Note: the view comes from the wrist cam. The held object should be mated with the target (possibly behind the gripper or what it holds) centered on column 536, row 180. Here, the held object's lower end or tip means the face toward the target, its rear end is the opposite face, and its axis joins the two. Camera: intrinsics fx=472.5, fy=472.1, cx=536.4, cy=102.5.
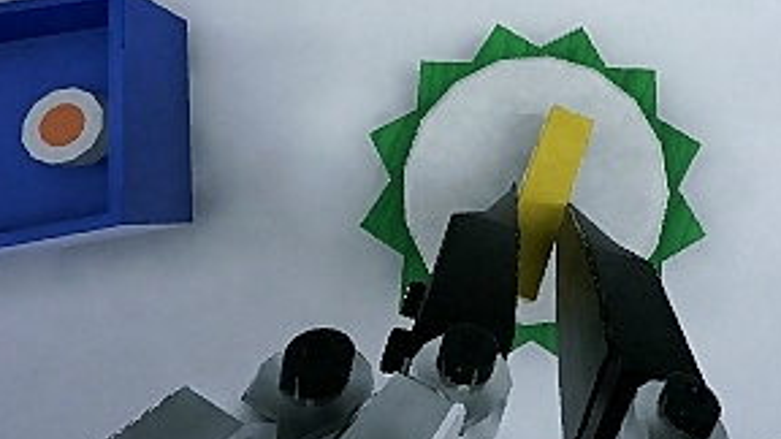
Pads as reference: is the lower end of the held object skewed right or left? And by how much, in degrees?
0°
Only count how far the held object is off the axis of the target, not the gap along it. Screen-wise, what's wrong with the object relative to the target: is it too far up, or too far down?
It's too far down on the screen.
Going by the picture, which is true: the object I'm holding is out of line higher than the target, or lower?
lower
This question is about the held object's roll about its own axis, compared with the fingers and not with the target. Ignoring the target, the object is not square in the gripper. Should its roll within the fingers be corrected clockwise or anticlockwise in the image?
Anticlockwise
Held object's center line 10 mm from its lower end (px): (545, 194)
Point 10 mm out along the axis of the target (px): (538, 178)
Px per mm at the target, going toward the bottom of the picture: 3.6
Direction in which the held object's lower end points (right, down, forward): [-0.18, 0.40, 0.90]
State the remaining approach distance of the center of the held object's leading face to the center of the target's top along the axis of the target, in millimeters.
Unclear from nearly end-on: about 9 to 24 mm. A side view would settle it.
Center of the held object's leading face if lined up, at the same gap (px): (539, 175)
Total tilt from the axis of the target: 14°
